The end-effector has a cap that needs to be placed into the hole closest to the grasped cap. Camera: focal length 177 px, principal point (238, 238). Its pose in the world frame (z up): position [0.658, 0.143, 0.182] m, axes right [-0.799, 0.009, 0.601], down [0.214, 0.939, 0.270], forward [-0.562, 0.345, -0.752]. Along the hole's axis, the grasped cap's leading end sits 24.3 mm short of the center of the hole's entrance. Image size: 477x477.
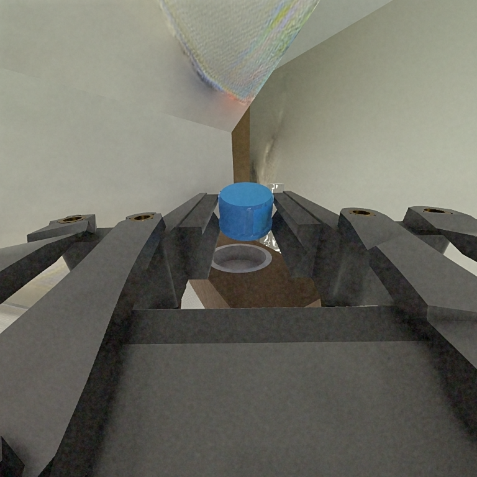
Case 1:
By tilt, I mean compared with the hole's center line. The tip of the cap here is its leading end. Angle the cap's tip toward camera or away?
toward
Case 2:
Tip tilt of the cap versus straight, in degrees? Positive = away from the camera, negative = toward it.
+21°
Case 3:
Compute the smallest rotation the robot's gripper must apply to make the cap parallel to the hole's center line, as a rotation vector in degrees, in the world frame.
[17, 0, -13]
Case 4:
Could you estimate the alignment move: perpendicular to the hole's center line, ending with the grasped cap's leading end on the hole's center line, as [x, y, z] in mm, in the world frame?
[0.8, 0.0, -5.8]
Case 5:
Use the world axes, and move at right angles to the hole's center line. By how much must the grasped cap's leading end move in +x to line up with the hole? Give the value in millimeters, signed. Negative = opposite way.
+0.8
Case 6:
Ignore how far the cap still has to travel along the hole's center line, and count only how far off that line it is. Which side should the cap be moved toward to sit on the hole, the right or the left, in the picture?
left
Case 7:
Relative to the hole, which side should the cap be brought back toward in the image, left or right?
Left
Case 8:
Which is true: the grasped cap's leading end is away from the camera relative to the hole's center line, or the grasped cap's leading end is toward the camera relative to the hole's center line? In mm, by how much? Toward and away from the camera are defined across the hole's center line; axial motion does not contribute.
toward, 4.1 mm
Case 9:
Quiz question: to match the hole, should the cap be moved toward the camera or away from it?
Away from it
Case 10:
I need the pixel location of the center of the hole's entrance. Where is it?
(239, 255)
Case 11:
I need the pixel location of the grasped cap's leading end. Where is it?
(245, 223)
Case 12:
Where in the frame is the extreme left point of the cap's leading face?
(219, 223)
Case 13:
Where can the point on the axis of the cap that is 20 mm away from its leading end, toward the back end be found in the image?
(245, 194)
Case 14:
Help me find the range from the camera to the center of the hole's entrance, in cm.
12.4 cm
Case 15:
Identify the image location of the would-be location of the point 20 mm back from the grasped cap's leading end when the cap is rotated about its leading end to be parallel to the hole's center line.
(245, 190)
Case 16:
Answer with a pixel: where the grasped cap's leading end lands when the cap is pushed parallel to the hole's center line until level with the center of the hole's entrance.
(245, 258)
